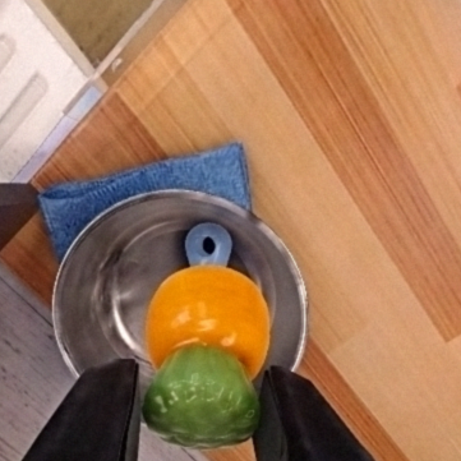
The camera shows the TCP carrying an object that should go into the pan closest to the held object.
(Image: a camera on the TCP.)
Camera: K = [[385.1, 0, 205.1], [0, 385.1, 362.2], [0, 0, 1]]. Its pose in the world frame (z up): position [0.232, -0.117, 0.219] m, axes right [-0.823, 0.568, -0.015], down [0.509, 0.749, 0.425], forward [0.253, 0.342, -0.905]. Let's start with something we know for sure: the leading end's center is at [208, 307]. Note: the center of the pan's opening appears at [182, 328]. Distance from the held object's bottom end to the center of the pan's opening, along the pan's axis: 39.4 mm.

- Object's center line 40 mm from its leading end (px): [204, 406]
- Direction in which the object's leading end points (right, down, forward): [0.03, -0.76, 0.65]
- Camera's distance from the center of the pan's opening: 17.5 cm
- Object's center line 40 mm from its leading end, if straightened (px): [207, 355]
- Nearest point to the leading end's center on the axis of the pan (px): [174, 366]
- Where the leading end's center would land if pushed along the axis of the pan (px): [209, 279]
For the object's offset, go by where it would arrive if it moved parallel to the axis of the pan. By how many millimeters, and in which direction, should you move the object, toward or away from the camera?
23.8 mm away from the camera
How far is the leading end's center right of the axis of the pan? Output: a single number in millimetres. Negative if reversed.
9.1
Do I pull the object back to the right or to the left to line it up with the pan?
left
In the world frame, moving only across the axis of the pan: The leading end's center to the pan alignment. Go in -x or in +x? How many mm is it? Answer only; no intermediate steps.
+x, 22.8 mm
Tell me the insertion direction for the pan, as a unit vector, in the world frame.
[0.00, 0.00, -1.00]
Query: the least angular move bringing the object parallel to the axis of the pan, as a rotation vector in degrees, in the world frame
[20, -15, 0]
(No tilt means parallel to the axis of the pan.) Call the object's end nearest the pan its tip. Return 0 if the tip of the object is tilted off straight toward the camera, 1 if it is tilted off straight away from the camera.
0
